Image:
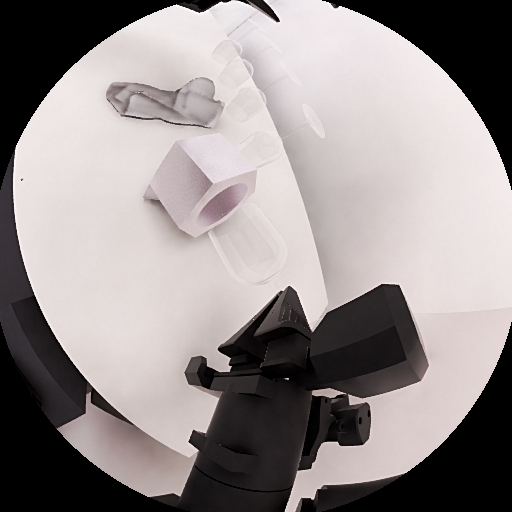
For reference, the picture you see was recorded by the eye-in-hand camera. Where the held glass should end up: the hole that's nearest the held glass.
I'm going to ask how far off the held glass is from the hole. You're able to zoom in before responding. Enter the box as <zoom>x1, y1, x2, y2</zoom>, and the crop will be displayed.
<zoom>180, 130, 360, 310</zoom>
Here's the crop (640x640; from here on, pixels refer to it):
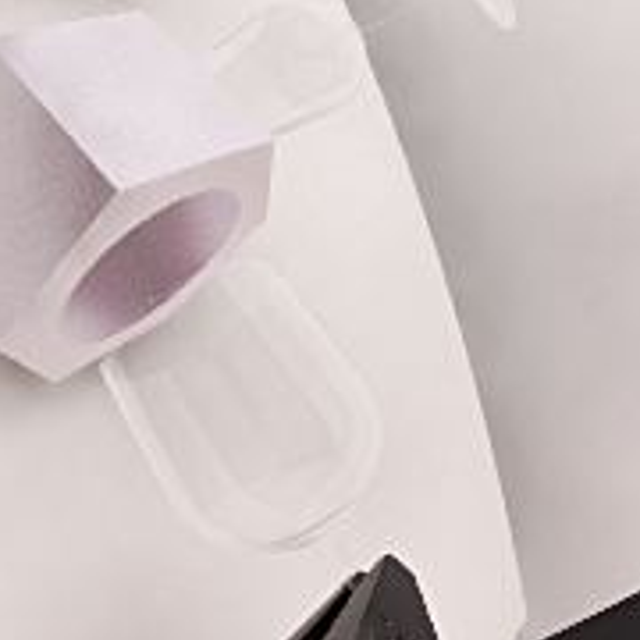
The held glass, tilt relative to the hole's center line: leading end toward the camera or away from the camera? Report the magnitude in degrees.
6 degrees away
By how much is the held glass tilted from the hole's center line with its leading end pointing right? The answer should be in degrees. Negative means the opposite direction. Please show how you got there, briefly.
Leading end at (188, 321)
50 mm back along its center line: (290, 477)
If it were straight, that would be at (307, 465)
The difference has a component of 20.4 px left
At about 3.87 px/mm, that's 20.4 / 3.87 = 5.3 mm
Its rear end leans asin(5.3 / 50) = 6° that way, so its leading end points right
So: +6
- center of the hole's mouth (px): (151, 271)
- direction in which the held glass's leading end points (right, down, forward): [-0.54, -0.83, 0.12]
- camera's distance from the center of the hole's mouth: 17.1 cm
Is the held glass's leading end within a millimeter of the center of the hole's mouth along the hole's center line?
no
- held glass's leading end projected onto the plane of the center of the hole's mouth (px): (156, 281)
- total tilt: 8 degrees
